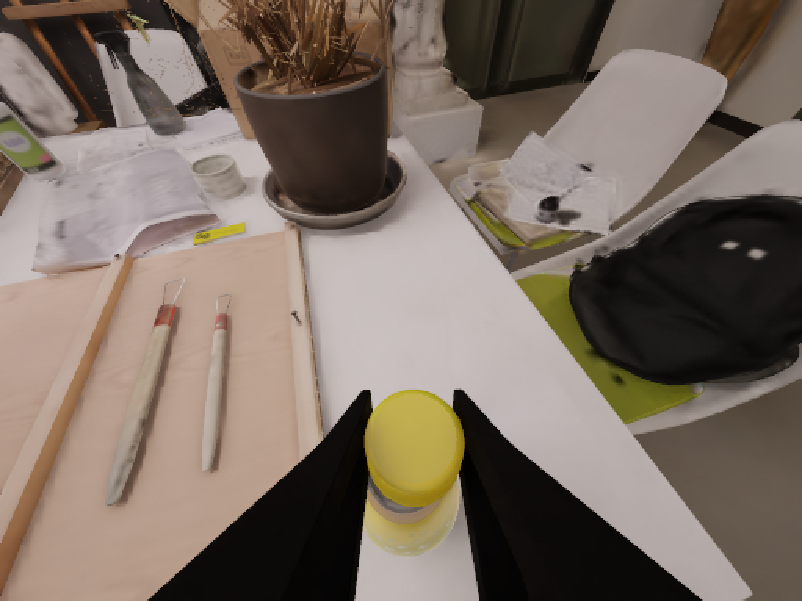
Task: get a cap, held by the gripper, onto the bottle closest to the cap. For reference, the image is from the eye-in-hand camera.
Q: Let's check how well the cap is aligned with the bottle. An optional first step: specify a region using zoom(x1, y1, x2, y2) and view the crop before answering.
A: zoom(300, 330, 510, 540)
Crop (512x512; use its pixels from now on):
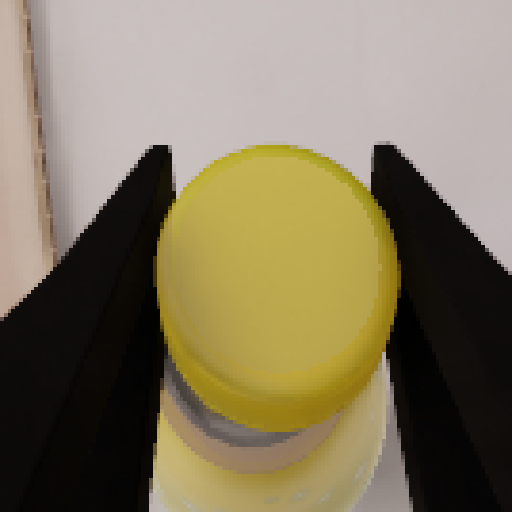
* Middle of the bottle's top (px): (250, 327)
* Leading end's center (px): (275, 296)
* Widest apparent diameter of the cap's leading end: 248 px
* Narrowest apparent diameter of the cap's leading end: 224 px
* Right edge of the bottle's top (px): (343, 327)
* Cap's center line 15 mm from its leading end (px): (276, 261)
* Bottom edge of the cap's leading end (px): (278, 433)
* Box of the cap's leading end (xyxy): [163, 186, 388, 432]

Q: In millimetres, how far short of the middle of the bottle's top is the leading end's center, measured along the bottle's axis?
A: Can't tell exactly from nearly end-on: roughly 0 to 5 mm. A look from the side would settle it.
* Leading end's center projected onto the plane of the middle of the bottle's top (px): (274, 300)

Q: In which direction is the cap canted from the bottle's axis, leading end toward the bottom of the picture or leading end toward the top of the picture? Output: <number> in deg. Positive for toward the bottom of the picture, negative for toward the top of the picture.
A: +5

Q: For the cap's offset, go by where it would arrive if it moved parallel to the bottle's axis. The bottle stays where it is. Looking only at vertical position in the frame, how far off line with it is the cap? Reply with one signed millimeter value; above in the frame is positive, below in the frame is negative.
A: +3.4 mm

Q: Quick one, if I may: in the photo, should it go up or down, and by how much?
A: Down, 3.4 mm
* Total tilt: 5°
